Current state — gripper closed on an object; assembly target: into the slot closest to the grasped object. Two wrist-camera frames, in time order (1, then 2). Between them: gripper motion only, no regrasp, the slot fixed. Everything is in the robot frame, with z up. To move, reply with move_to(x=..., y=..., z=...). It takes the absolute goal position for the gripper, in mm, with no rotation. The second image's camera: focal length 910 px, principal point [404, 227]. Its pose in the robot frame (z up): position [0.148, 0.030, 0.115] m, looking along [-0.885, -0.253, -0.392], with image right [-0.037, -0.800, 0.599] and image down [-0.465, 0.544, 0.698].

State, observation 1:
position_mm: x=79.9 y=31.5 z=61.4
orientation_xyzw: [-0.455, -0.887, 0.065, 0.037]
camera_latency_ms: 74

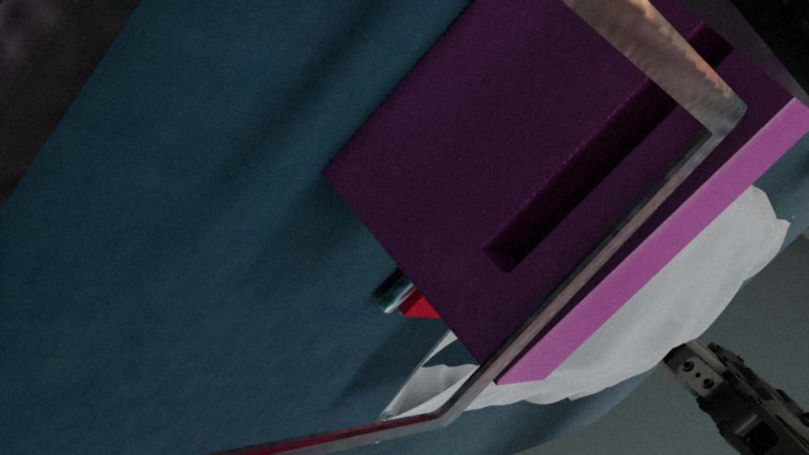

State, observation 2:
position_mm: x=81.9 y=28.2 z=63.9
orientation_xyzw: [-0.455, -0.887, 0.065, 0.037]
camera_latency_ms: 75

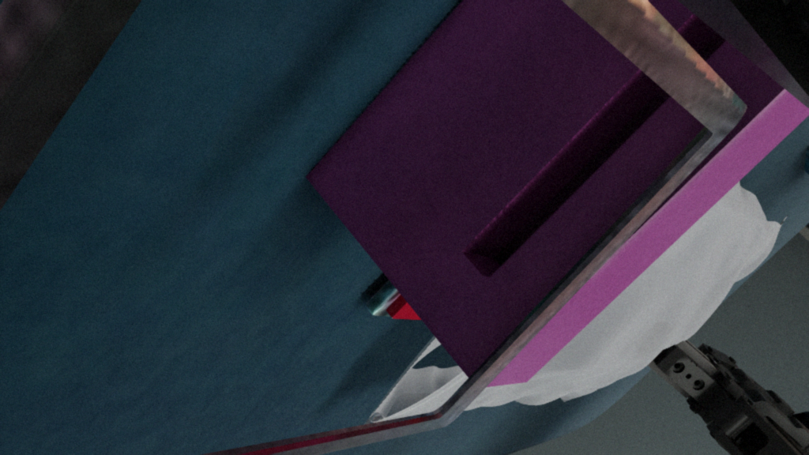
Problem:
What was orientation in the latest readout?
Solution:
[-0.455, -0.887, 0.065, 0.037]

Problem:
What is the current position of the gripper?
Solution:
x=81.9 y=28.2 z=63.9

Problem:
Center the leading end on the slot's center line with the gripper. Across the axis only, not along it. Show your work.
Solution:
Now at x=81.9 y=28.2 z=63.9
Move by x=11.5 y=-18.6 z=-25.3
x: 81.9 + 11.5 = 93.4
y: 28.2 - 18.6 = 9.6
z: 63.9 - 25.3 = 38.6
Answer: move_to(x=93.4, y=9.6, z=38.6)
